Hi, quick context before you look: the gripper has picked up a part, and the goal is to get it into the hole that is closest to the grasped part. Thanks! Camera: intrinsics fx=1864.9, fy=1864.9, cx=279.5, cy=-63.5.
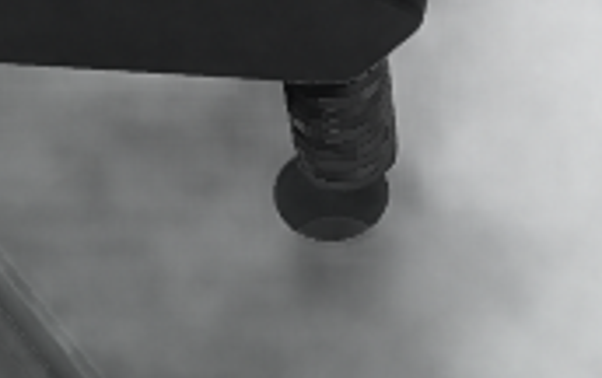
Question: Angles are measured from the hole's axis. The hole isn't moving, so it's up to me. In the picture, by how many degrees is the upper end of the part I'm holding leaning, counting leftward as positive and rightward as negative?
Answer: 3°
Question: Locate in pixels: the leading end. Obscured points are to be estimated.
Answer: (347, 151)
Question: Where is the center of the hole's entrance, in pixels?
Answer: (331, 191)
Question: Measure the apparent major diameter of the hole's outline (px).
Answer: 113 px
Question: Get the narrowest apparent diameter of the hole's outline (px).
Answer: 93 px
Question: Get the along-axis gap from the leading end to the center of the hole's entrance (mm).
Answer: 0.9 mm
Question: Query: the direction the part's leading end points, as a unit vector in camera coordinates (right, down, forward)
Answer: [0.11, 0.68, 0.73]
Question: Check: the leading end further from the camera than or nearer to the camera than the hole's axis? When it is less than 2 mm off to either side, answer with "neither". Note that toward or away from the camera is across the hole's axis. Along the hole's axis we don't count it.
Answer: further
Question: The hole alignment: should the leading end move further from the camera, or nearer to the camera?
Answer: nearer
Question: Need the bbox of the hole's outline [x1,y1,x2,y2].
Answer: [275, 145, 387, 239]
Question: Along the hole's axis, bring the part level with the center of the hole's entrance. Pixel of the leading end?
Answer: (347, 158)
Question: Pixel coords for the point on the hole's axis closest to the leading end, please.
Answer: (331, 185)
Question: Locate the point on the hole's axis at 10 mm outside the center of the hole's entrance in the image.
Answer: (327, 114)
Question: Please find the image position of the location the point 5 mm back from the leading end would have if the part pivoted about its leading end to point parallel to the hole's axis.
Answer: (345, 113)
